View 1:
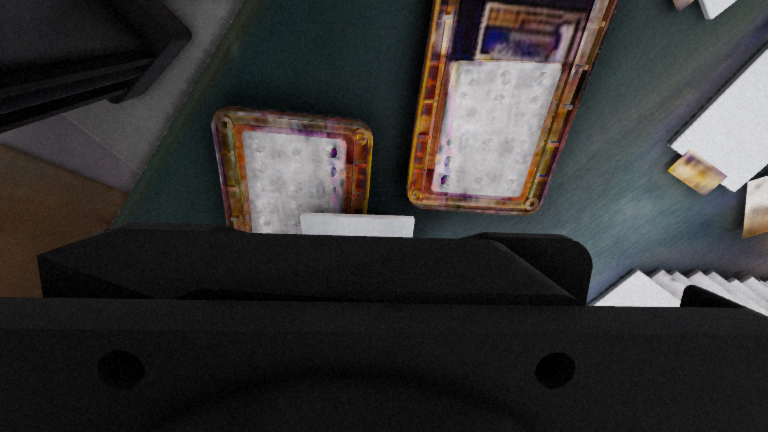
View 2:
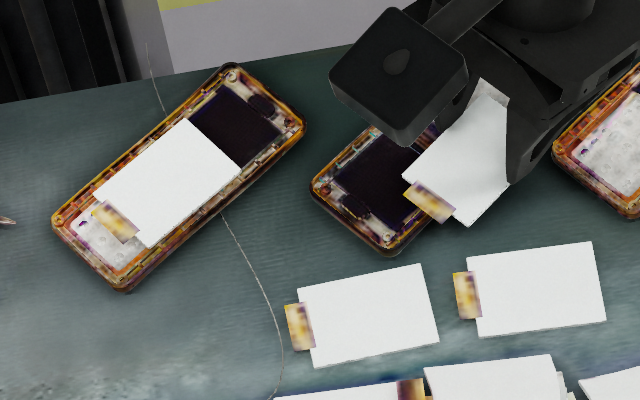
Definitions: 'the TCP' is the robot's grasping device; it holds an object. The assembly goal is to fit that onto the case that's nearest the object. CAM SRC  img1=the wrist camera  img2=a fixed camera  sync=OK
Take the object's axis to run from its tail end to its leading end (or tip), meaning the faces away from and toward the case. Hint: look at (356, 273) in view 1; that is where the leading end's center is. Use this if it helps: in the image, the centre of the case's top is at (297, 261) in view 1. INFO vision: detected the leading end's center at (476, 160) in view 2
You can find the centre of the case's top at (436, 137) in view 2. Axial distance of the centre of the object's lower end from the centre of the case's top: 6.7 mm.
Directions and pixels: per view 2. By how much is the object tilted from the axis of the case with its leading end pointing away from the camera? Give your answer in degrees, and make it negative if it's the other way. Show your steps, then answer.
If it were straight, the object would be seen about 31° from end-on
It's seen about 29° from end-on
Its tail end leans 31 - 29 = 2° toward the camera, so its leading end points away from the camera
So: 2

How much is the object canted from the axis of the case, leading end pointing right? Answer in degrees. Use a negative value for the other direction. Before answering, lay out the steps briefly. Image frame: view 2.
Leading end at (476, 160)
10 mm back along its center line: (475, 149)
If it were straight, that would be at (475, 149)
The difference has a component of 0.6 px left
At about 2.18 px/mm, that's 0.6 / 2.18 = 0.3 mm
Its tail end leans asin(0.3 / 10) = 2° that way, so its leading end points right
So: 2

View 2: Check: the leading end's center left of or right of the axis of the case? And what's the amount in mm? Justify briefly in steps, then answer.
Leading end at (476, 160), case at (436, 137)
Gap along the axis ≈ 6.7 mm
Pushed straight on, it lands at (476, 167)
Its miss has a component of 38.9 px right
Scale that way ≈ 2.14 px/mm
Offset = 38.9 / 2.14 = 18.2 mm
So: Right, 18.2 mm

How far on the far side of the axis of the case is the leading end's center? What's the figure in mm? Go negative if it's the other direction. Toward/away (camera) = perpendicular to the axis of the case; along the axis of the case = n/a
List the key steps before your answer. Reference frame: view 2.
View 2: leading end at (476, 160), case at (436, 137)
View 1: leading end at (356, 273), case at (297, 261)
Let g be the gap along the axis, d the offset away from view 2's camera, and s the offset to the right in view 2
s ≈ 18.2 mm
In view 2 it looks -11.6 mm out along the axis: 0.52 g + 0.85 d - 0.01 s = -11.6
In view 1 it looks -1.0 mm out along the axis: 0.63 g - 0.39 d - 0.66 s = -1.0
Solving: g = 6.6 mm, d = -17.5 mm
So: -17.5

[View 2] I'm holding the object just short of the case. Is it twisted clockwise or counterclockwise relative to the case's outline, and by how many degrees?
Counterclockwise, 2 degrees.

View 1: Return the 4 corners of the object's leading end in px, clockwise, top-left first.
(300, 211), (414, 215), (399, 321), (309, 320)

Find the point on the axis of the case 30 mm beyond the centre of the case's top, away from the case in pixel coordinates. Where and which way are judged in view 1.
(281, 314)

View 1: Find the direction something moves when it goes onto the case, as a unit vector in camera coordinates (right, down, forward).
[-0.04, -0.51, 0.86]

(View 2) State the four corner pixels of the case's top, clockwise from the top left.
(301, 186), (482, 23), (569, 89), (387, 258)

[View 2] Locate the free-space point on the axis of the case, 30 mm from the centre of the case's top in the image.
(434, 103)

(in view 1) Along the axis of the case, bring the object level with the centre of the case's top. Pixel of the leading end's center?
(356, 263)

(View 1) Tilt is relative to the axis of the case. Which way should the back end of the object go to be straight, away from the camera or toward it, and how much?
Toward the camera, 2 degrees.
